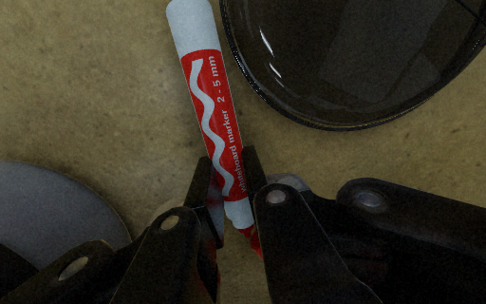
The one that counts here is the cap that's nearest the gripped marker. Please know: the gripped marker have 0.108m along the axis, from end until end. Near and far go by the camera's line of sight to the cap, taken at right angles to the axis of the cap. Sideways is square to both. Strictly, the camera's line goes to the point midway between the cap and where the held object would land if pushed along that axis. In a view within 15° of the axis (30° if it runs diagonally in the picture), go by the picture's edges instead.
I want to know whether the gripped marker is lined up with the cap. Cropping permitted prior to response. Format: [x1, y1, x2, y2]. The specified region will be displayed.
[150, 154, 300, 304]
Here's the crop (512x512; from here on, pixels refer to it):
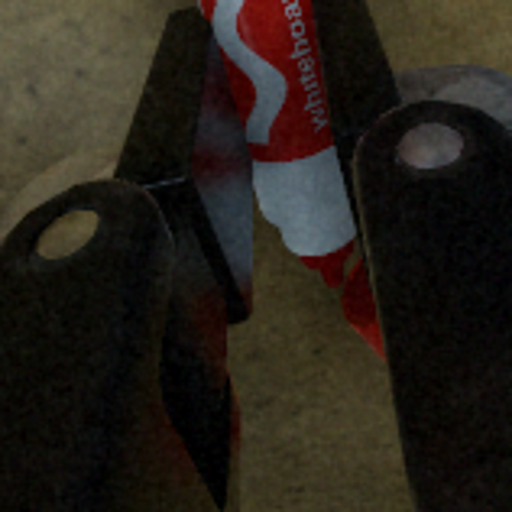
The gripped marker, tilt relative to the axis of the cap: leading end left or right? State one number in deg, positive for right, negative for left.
-24
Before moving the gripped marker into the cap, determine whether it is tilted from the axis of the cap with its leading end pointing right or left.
Left
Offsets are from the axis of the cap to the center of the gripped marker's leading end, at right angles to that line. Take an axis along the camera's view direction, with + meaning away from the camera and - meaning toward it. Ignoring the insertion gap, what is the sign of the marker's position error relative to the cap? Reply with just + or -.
-
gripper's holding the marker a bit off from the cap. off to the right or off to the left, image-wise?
to the left
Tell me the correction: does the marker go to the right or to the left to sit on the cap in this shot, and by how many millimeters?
To the right, 4.7 millimeters
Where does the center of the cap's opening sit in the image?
(376, 281)
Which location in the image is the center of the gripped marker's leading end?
(335, 280)
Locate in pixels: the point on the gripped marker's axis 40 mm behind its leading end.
(274, 51)
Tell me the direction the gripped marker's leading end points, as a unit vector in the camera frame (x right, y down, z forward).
[0.22, 0.95, 0.23]
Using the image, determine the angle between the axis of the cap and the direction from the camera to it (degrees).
53°
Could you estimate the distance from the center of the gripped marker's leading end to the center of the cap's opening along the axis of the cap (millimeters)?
10.2 mm
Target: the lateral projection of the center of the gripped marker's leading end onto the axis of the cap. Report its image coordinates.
(340, 244)
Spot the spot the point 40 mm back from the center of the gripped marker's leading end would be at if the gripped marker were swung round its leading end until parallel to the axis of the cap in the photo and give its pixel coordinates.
(163, 107)
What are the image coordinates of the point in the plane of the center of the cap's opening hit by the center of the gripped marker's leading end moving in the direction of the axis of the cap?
(373, 318)
